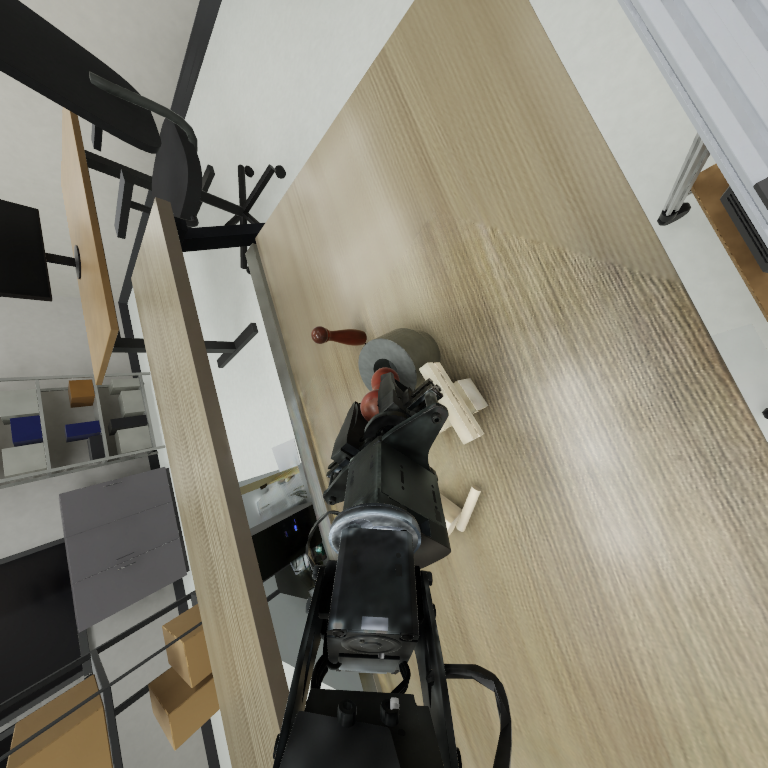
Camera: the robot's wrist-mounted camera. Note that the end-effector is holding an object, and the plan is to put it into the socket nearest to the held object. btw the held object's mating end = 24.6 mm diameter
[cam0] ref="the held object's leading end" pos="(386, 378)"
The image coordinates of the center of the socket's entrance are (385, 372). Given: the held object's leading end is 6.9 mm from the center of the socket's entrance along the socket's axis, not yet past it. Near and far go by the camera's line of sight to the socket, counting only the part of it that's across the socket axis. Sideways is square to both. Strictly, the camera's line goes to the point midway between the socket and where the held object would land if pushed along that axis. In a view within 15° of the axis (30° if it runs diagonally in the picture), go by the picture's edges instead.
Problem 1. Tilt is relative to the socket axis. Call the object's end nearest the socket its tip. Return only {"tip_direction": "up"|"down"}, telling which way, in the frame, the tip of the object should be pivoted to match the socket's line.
{"tip_direction": "down"}

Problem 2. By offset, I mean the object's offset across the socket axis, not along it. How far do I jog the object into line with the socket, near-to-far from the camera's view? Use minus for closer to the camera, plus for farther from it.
+3 mm

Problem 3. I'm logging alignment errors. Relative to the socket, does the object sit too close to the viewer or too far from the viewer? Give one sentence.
It sits too close to the viewer.

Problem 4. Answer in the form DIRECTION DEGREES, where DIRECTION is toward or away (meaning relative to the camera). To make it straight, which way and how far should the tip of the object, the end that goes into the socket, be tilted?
toward 21

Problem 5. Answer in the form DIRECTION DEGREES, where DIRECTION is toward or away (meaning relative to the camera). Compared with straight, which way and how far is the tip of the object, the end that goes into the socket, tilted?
away 21
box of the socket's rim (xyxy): [373, 358, 398, 386]
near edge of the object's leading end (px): (395, 370)
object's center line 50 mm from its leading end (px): (378, 409)
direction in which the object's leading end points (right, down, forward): [0.12, -0.46, 0.88]
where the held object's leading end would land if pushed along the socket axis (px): (390, 375)
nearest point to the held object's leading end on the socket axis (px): (381, 375)
